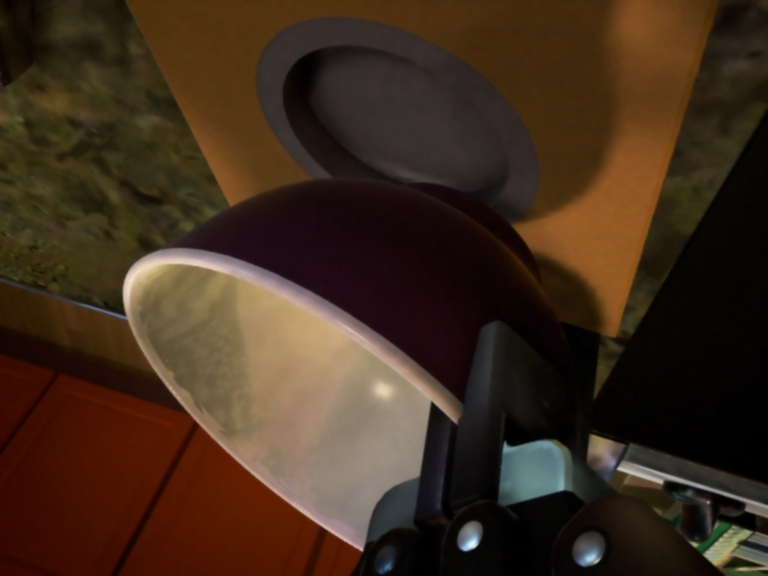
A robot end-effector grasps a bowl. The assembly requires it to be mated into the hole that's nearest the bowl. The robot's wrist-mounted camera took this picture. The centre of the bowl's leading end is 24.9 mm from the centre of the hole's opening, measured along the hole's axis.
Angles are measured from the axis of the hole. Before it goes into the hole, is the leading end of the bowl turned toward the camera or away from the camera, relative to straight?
away
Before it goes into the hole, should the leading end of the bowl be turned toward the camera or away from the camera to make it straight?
toward
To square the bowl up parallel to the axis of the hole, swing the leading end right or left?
Left
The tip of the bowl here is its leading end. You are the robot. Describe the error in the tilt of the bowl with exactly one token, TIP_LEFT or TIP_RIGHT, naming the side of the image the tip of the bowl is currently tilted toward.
TIP_RIGHT
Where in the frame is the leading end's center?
[454, 258]
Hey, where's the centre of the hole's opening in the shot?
[392, 143]
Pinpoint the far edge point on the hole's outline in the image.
[370, 201]
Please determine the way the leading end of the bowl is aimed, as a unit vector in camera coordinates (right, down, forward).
[0.53, -0.67, 0.51]
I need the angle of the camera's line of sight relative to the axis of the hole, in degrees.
55°
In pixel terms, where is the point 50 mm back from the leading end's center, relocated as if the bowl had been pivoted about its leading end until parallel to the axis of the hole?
[380, 422]
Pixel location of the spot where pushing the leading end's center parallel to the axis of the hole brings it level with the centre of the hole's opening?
[486, 189]
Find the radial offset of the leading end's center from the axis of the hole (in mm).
29.8 mm
